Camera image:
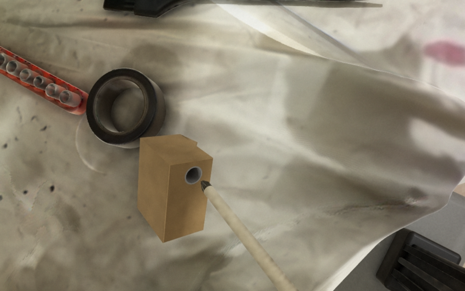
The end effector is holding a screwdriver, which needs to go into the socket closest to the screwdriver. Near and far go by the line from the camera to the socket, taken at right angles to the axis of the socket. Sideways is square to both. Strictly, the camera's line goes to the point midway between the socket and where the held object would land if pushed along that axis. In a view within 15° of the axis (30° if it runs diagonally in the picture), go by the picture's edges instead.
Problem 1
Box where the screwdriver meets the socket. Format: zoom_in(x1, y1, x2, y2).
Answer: zoom_in(170, 120, 290, 240)
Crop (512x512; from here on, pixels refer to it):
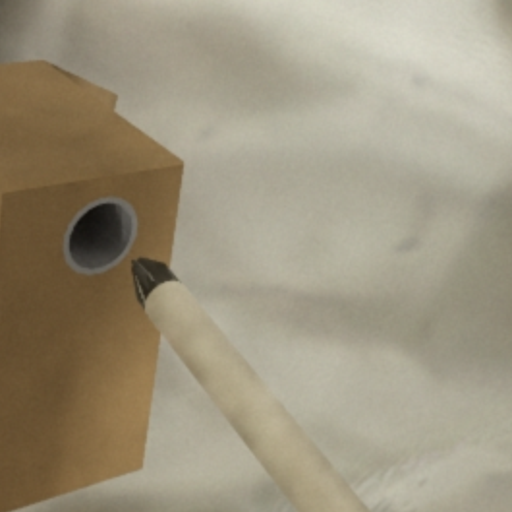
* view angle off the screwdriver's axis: 44.0°
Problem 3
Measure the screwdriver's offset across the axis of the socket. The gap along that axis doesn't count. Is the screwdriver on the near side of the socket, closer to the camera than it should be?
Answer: Yes
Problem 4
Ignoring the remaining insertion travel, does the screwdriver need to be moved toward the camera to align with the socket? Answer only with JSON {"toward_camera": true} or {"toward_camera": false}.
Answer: {"toward_camera": false}
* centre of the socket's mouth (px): [101, 236]
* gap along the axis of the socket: 13.2 mm
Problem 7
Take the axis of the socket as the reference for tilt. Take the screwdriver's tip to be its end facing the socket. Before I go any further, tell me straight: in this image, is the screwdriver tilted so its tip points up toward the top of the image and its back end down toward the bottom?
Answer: Yes
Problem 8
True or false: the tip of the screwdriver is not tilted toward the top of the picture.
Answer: False
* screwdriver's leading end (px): [136, 262]
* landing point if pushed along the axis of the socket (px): [74, 209]
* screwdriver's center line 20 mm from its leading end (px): [228, 379]
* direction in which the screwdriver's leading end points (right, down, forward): [-0.51, -0.46, 0.73]
